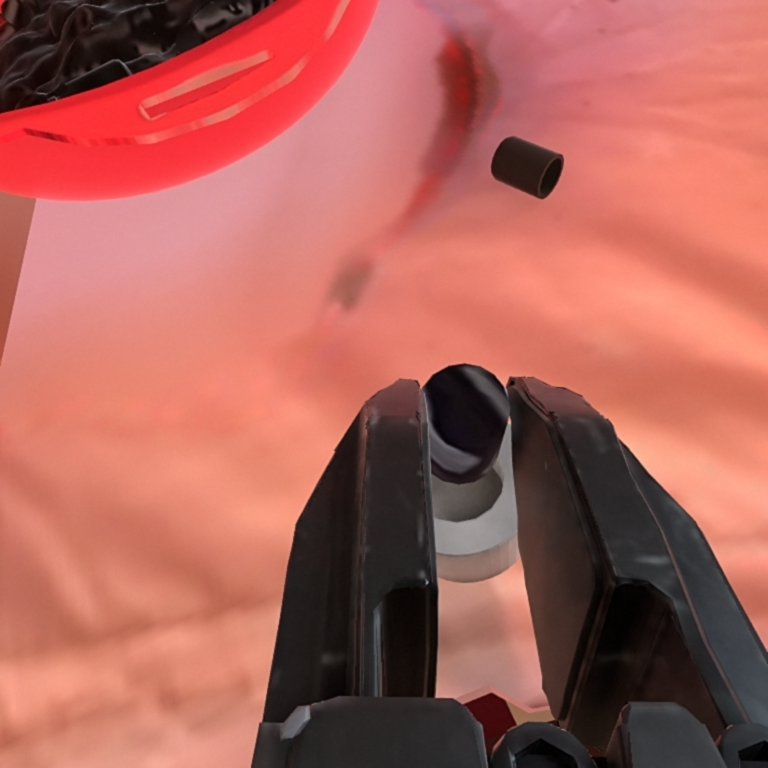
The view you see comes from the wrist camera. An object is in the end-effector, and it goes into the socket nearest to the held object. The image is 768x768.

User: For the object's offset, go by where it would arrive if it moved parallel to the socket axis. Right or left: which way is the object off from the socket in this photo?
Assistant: It's off to the right.
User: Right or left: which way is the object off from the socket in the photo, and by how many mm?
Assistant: Right, 1.5 mm
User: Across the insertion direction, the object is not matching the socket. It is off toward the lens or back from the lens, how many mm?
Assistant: Toward the lens, 3.3 mm.
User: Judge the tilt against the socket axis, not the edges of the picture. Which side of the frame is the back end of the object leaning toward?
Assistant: Right
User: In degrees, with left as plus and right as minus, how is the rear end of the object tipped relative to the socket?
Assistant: -7°
